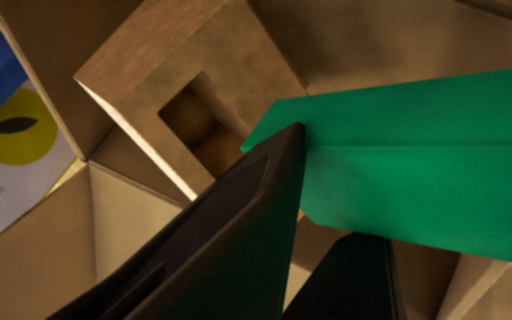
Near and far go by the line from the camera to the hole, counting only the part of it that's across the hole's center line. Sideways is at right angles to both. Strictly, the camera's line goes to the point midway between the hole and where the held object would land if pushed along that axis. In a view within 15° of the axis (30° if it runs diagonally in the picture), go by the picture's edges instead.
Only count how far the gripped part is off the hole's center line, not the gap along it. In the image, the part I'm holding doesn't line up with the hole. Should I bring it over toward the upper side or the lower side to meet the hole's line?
lower

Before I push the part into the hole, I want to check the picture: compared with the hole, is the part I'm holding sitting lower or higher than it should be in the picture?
higher

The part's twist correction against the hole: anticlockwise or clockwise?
The twist correction is clockwise.

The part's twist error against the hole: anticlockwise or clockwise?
The twist error is anticlockwise.

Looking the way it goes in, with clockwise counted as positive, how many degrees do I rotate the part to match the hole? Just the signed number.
+3

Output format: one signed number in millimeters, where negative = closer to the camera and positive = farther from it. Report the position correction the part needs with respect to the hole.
-5.4

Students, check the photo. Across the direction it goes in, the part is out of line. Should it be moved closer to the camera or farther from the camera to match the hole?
Closer

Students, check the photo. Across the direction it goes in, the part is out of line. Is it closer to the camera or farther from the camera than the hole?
Farther

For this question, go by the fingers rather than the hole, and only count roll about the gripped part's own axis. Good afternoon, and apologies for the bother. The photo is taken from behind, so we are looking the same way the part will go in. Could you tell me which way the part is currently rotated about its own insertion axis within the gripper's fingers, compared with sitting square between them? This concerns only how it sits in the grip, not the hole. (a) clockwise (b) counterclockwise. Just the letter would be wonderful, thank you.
b

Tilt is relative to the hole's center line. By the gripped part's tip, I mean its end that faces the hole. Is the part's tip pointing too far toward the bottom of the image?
Yes

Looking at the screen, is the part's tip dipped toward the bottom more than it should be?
Yes

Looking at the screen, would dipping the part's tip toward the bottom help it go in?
No
